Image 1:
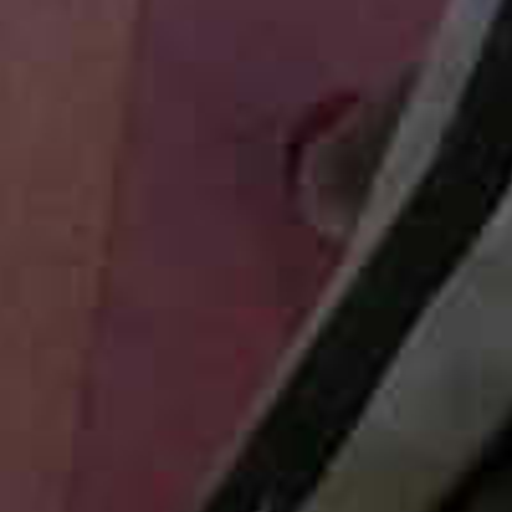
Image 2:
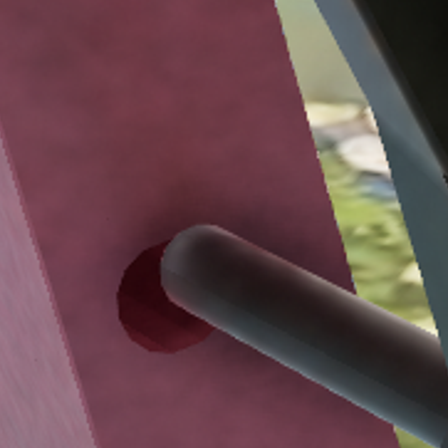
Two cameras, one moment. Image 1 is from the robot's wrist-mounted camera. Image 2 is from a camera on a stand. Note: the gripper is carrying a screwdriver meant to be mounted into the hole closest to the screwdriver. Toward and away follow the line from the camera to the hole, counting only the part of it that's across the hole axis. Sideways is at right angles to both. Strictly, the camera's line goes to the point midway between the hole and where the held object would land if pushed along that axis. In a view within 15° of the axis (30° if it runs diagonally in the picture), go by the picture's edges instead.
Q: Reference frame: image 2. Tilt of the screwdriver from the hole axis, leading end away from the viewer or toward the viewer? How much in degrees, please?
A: Toward, 1°
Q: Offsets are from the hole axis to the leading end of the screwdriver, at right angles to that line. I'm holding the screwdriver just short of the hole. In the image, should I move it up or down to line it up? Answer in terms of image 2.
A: down
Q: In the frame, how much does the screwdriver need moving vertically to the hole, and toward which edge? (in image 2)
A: 2.7 mm, toward the bottom edge
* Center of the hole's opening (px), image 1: (359, 163)
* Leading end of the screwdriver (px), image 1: (342, 194)
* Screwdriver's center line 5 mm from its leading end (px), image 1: (374, 168)
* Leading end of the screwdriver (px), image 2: (192, 262)
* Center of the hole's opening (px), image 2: (173, 296)
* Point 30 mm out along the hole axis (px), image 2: (355, 401)
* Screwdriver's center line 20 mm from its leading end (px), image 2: (315, 332)
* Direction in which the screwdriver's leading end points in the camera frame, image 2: [-0.33, -0.22, 0.92]
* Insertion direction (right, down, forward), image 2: [-0.31, -0.21, 0.92]
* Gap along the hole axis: 1.9 mm
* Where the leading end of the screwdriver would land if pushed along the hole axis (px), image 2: (181, 257)
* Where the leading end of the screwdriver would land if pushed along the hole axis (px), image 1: (330, 203)
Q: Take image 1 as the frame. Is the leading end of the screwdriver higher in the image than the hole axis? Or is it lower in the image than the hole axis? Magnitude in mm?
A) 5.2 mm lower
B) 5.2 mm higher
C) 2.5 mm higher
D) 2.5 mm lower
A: D
